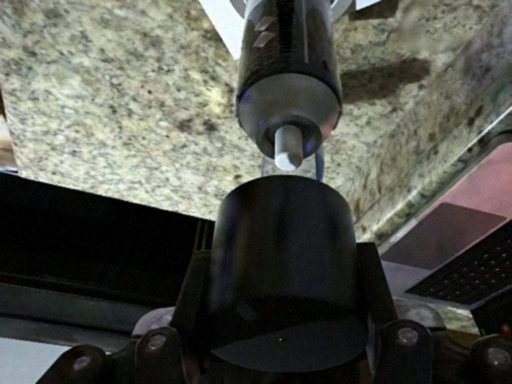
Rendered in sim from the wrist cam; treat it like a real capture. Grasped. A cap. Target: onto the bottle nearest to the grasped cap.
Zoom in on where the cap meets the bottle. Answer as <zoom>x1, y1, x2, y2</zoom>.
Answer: <zoom>160, 120, 380, 340</zoom>
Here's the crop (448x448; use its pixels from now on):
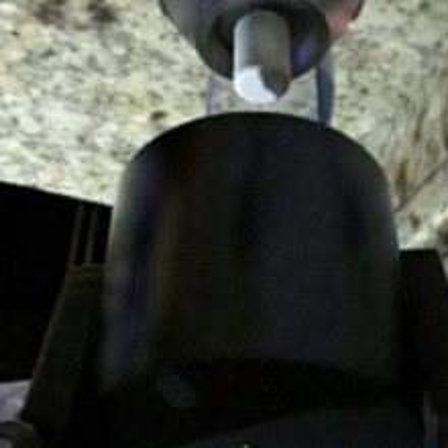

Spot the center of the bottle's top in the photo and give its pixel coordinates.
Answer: (261, 87)

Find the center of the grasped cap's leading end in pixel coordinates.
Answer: (251, 210)

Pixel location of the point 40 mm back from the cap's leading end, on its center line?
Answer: (251, 409)

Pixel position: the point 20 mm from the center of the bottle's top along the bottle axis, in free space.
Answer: (261, 163)

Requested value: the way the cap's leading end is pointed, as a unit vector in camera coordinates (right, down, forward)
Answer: [0.05, -0.71, 0.70]

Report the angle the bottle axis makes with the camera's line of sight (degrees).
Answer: 48.3°

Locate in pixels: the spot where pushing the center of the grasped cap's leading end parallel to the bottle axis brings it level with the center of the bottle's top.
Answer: (252, 86)

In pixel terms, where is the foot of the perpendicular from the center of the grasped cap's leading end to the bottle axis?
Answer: (261, 211)

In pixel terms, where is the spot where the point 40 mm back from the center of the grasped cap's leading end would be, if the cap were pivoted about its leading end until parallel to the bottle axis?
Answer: (250, 421)

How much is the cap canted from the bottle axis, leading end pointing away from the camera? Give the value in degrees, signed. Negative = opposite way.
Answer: 6.8

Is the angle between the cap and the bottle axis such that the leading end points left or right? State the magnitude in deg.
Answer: left, 0.3°

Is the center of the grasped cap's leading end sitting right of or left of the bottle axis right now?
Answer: left

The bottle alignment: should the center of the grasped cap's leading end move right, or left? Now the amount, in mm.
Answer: right, 2 mm
